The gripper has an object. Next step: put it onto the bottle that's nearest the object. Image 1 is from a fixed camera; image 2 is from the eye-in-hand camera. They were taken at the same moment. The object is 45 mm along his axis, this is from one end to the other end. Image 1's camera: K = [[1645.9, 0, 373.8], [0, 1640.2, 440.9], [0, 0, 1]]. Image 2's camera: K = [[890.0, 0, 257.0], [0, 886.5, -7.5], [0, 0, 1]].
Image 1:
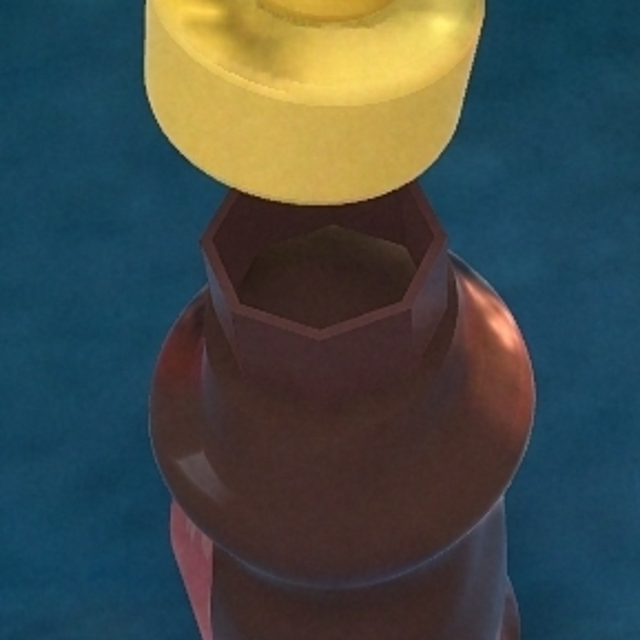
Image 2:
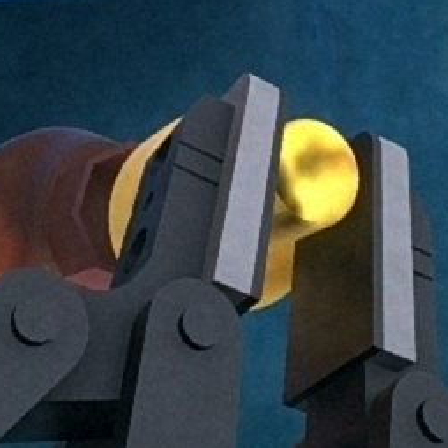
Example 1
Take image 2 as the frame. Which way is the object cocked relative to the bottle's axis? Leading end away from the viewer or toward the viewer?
Away
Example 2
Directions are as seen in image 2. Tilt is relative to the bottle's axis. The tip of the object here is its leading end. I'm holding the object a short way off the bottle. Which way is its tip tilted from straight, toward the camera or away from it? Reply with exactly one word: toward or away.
away
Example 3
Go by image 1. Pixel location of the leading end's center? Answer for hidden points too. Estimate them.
(303, 92)
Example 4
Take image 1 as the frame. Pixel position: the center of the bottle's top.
(324, 236)
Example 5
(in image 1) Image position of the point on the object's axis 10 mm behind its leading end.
(312, 26)
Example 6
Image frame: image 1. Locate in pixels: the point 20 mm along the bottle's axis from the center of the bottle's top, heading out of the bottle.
(311, 126)
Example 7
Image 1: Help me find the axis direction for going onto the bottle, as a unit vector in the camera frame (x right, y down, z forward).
[0.04, 0.50, 0.86]
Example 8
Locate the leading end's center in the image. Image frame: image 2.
(196, 219)
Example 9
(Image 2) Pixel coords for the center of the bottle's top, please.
(138, 211)
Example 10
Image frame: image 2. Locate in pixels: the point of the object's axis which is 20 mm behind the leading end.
(242, 200)
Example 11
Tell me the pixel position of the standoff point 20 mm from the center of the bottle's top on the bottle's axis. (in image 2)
(189, 189)
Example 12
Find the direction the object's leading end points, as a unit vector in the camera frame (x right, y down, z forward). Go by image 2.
[-0.45, 0.37, 0.81]
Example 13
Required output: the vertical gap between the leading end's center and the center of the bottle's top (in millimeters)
19.4
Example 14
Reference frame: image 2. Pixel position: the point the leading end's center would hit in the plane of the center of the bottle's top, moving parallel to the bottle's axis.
(145, 239)
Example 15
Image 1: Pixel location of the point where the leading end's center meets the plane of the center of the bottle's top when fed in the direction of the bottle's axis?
(316, 200)
